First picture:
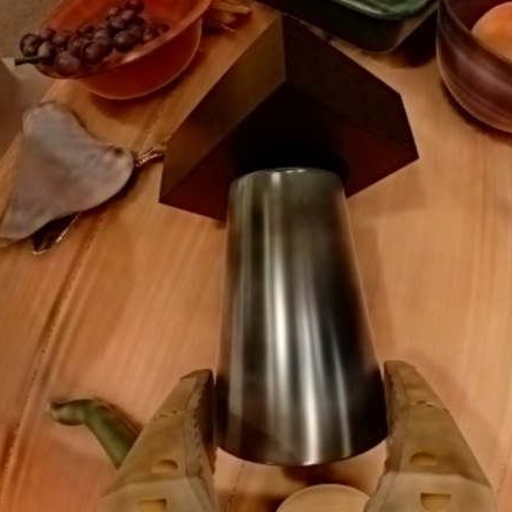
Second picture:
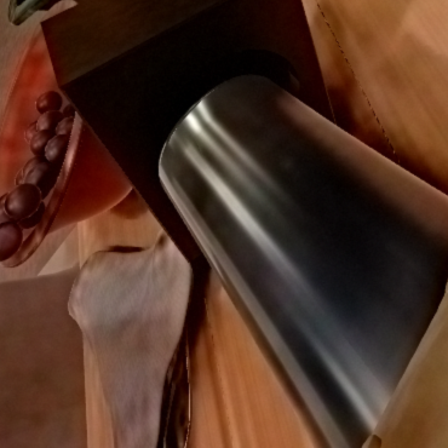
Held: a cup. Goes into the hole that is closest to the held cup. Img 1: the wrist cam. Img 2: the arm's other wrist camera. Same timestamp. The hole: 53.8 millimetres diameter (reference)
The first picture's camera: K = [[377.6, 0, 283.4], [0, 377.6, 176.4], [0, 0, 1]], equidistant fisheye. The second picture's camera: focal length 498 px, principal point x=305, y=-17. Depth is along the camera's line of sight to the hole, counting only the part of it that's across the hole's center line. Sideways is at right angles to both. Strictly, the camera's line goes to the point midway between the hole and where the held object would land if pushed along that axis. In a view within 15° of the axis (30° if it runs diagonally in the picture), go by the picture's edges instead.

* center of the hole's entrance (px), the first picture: x=291, y=179
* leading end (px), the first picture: x=285, y=181
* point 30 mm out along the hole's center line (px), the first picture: x=295, y=239
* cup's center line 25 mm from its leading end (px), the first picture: x=288, y=239
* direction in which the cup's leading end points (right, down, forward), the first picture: [-0.05, -0.96, 0.27]
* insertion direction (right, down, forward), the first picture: [-0.04, -0.85, 0.52]
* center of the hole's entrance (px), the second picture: x=236, y=114
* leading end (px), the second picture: x=218, y=130
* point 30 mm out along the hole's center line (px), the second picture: x=276, y=171
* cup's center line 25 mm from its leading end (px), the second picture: x=266, y=180
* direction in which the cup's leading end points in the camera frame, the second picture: [-0.69, -0.47, 0.55]
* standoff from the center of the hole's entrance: 7 mm
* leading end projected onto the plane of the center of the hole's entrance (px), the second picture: x=210, y=117
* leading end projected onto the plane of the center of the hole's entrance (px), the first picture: x=284, y=167
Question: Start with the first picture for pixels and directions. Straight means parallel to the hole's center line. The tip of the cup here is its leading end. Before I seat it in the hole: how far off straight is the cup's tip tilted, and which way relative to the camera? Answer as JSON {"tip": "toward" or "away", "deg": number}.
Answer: {"tip": "toward", "deg": 15}
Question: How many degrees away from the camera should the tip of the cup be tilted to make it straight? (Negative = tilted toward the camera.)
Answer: 15°
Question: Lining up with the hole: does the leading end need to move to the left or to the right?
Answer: right
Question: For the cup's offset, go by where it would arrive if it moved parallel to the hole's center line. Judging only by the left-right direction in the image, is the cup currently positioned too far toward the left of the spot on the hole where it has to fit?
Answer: Yes
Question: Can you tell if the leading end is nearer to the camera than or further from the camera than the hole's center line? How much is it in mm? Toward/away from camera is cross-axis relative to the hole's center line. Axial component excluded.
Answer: 10 mm nearer
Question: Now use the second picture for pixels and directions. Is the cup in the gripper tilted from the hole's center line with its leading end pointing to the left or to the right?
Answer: left
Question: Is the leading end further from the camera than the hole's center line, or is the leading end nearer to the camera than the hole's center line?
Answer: nearer
